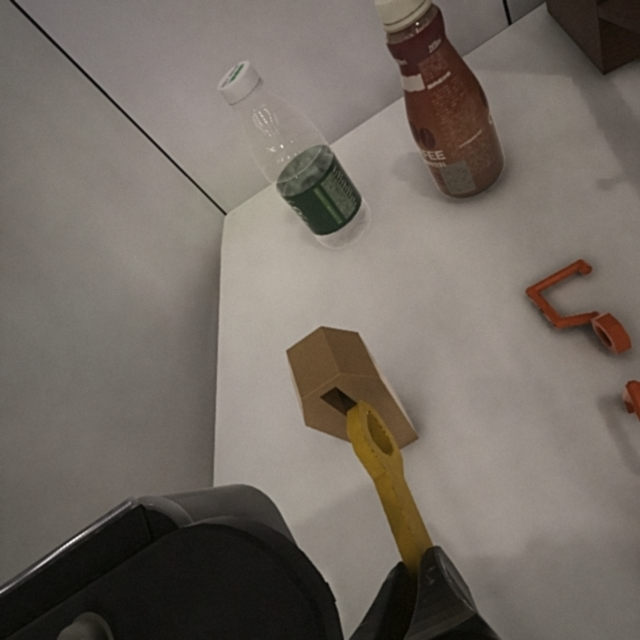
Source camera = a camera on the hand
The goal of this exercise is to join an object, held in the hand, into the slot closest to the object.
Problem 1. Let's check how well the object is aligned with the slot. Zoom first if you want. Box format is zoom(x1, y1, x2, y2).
zoom(240, 270, 540, 570)
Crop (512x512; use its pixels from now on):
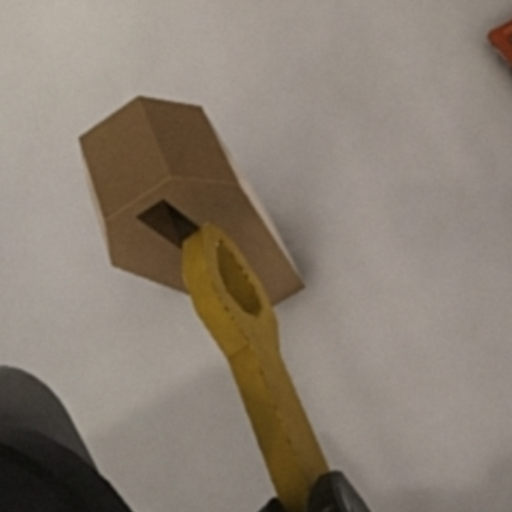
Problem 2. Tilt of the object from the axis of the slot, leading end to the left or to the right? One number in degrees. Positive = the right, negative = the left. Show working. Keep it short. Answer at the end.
Leading end at [204, 232]
50 mm back along its center line: [267, 389]
If it were straight, that would be at [271, 391]
The difference has a component of 3.7 px to the left
At about 4.0 px/mm, that's 3.7 / 4.0 = 0.9 mm
Its tail end leans asin(0.9 / 50) = 1° that way, so its leading end points to the right
So: +1
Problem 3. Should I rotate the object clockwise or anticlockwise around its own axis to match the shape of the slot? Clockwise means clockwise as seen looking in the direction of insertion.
clockwise
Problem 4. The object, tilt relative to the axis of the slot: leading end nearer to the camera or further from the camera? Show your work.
If it were straight, the object would be seen about 58° from end-on
It's seen about 55° from end-on
Its tail end leans 58 - 55 = 3° nearer to the camera, so its leading end points further from the camera
So: further
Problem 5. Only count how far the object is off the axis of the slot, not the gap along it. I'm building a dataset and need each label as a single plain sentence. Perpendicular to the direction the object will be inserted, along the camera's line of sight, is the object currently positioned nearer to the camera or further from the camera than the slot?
It is positioned nearer to the camera.
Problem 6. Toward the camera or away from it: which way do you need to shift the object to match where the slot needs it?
Away
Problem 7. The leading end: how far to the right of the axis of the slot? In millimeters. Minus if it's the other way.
+7.9
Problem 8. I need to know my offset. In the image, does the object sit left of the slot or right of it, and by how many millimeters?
Right of it, 7.9 mm
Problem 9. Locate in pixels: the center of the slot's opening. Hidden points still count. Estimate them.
[174, 226]
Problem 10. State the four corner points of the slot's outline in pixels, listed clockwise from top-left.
[135, 217], [163, 198], [210, 235], [184, 252]
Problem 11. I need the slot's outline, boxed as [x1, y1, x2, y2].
[135, 198, 210, 252]
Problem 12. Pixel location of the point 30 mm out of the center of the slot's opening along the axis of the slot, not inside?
[206, 309]
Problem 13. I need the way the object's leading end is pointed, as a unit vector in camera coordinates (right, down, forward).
[-0.24, -0.64, 0.73]
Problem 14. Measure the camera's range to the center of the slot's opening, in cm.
23.9 cm
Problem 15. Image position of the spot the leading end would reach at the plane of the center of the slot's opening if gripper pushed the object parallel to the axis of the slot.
[193, 205]
